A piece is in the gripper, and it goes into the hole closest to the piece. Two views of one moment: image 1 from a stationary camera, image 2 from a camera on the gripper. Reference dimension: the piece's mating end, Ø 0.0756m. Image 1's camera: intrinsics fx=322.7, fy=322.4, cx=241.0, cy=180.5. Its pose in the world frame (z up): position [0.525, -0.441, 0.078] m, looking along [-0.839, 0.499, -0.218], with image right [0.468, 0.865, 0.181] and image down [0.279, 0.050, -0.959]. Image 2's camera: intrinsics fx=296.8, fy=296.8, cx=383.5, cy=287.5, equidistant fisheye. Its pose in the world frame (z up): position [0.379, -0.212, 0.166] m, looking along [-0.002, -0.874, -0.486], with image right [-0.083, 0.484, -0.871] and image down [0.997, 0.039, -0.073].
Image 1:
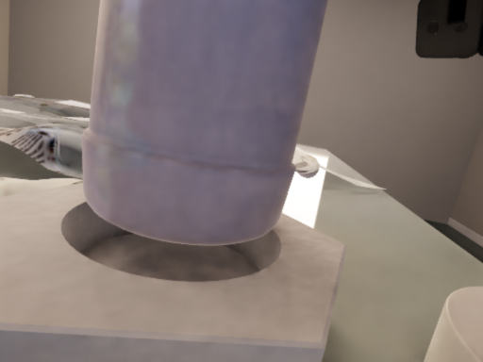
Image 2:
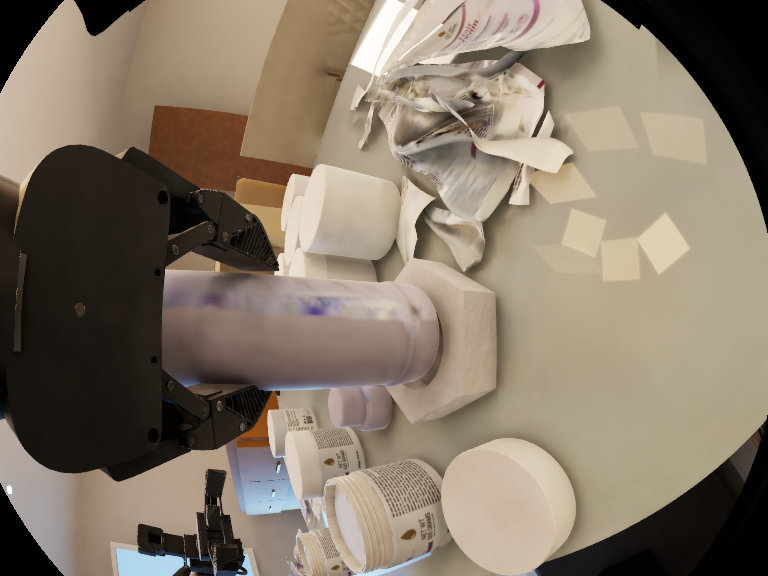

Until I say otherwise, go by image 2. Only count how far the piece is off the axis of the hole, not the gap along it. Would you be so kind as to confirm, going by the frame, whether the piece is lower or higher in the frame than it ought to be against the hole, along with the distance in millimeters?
Higher, 6.5 mm

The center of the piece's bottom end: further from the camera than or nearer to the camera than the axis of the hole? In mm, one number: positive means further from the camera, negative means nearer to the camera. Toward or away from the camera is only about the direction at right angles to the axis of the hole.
-5.7

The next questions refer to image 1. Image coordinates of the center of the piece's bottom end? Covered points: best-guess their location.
[185, 209]

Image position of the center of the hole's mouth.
[179, 224]

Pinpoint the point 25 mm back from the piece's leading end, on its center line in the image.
[195, 146]

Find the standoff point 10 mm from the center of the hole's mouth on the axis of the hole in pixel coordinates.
[183, 198]

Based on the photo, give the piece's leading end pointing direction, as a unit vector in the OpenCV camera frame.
[-0.19, 0.96, 0.22]

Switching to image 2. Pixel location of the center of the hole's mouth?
[411, 341]

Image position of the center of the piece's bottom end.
[411, 333]

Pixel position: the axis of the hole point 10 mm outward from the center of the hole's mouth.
[400, 341]

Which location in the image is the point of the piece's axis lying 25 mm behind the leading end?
[383, 333]

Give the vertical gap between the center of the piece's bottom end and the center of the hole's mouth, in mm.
3.3

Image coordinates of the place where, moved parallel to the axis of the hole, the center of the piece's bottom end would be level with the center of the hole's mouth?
[415, 333]

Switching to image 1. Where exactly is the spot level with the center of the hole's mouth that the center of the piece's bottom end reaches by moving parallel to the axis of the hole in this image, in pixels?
[184, 216]

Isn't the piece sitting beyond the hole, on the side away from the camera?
Yes
